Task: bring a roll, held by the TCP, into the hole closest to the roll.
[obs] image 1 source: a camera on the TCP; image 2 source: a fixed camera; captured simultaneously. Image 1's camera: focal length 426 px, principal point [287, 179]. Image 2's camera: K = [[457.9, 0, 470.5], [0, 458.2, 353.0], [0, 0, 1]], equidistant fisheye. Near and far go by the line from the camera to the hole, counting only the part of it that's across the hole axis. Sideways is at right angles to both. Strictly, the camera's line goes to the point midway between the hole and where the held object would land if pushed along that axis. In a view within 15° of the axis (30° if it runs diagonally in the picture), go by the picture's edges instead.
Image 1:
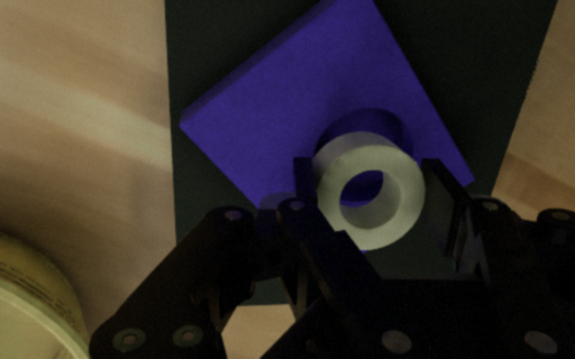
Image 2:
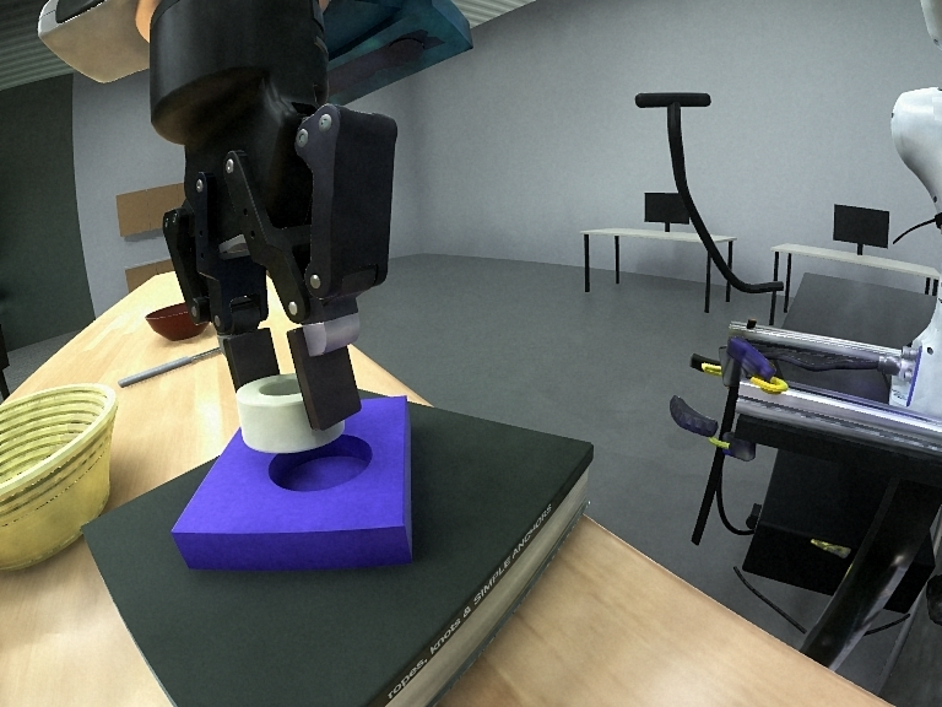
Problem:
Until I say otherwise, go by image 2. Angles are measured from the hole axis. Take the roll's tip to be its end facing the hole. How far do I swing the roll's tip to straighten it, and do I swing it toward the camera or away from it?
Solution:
4°, away from the camera

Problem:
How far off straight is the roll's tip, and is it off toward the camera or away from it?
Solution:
4°, toward the camera

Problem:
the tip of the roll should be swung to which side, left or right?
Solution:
right

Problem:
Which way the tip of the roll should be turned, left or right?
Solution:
It should be turned to the right.
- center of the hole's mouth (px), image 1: [363, 157]
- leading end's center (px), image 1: [356, 181]
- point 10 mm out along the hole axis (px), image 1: [370, 167]
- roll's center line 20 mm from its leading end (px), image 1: [371, 200]
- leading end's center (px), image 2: [293, 432]
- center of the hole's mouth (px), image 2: [319, 460]
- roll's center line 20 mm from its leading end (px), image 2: [287, 386]
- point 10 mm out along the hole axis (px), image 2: [314, 439]
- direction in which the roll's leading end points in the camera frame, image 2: [0.02, 0.98, 0.22]
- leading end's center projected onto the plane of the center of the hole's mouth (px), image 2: [301, 460]
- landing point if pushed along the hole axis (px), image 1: [347, 167]
